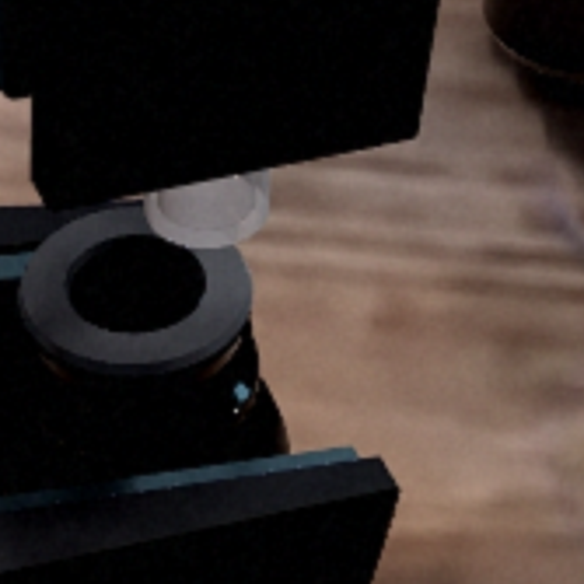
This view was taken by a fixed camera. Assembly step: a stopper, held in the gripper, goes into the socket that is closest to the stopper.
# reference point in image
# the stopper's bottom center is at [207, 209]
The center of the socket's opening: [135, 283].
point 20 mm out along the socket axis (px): [125, 95]
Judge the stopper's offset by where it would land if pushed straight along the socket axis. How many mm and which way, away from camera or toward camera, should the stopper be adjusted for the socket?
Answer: 2.0 mm toward the camera.
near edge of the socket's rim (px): [136, 331]
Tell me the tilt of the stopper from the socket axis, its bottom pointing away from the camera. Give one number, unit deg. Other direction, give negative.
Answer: -3
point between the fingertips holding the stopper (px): [190, 90]
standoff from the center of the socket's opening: 6.0 mm
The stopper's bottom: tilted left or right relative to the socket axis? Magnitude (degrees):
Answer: 0°
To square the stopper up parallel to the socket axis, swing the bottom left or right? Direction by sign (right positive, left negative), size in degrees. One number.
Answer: 0
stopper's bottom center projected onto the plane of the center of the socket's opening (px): [208, 263]
